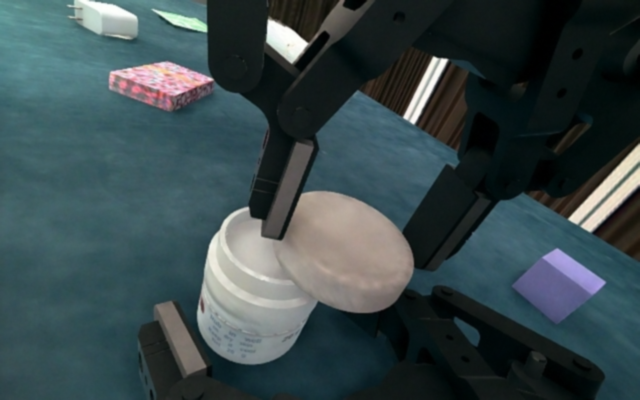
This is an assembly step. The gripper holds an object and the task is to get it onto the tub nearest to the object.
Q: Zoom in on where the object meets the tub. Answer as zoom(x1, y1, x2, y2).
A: zoom(60, 10, 450, 400)
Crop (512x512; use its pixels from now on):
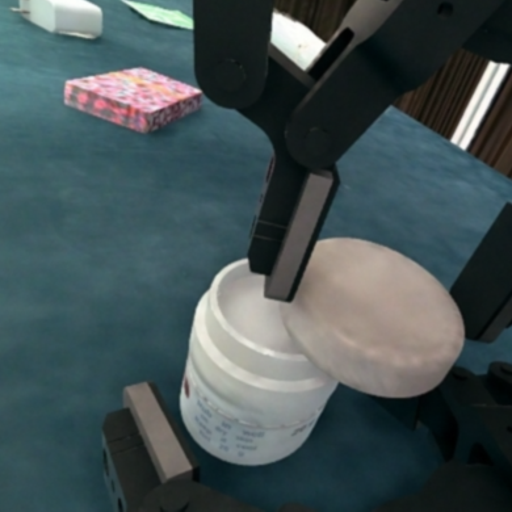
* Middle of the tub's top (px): (286, 301)
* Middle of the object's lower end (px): (366, 319)
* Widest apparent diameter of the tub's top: 148 px
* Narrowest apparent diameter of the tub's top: 96 px
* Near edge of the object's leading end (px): (347, 387)
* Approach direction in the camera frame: [-0.33, 0.80, 0.50]
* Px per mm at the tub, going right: 3.3
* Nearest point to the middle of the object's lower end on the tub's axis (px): (287, 297)
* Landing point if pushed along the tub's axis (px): (364, 323)
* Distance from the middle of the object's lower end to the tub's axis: 25.0 mm
